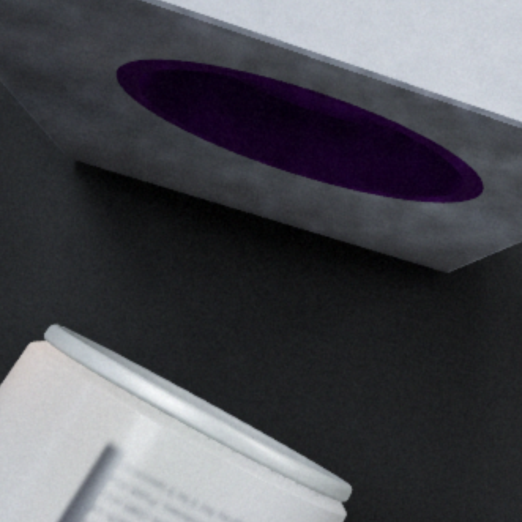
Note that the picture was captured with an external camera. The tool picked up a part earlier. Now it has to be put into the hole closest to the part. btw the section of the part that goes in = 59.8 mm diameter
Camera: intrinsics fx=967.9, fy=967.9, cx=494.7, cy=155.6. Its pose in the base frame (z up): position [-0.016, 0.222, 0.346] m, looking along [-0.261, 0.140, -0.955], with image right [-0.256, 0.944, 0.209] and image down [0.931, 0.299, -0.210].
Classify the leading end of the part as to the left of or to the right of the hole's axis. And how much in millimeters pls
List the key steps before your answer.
Leading end at (206, 406), hole at (304, 140)
Gap along the axis ≈ 51.0 mm
Pushed straight in, it lands at (298, 130)
Its miss has a component of 8.0 px to the left
Scale that way ≈ 5.41 px/mm
Offset = 8.0 / 5.41 = 1.5 mm
Answer: left, 1.5 mm
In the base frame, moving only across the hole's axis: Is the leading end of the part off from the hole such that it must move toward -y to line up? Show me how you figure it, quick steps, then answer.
Move to the right ≈ 1.5 mm, along [0.00, 1.00, -0.06]
Move further from the camera ≈ 6.3 mm, along [0.00, -0.06, -1.00]
y: 1.5 × 1.0 + 6.3 × -0.06 = 1.1 mm
Answer: no
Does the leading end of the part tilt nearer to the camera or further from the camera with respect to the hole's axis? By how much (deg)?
further, 2 degrees
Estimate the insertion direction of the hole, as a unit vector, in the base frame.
[-1.00, 0.00, 0.00]
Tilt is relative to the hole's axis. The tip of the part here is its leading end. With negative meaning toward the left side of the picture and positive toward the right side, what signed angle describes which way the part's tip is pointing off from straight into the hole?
+13°
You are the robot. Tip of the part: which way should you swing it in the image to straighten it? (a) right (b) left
b
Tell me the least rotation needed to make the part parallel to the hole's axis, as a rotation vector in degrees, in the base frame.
[0, 2, 13]
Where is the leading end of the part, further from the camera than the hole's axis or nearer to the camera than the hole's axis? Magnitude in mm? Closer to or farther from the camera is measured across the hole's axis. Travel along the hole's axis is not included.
nearer, 6.3 mm
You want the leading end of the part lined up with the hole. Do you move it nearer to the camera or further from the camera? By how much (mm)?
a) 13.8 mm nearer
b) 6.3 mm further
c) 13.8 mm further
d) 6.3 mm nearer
b
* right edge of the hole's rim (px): (459, 190)
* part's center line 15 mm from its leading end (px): (156, 488)
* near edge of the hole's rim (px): (318, 99)
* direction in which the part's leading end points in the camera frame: [0.46, -0.83, 0.32]
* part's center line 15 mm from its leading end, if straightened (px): (176, 495)
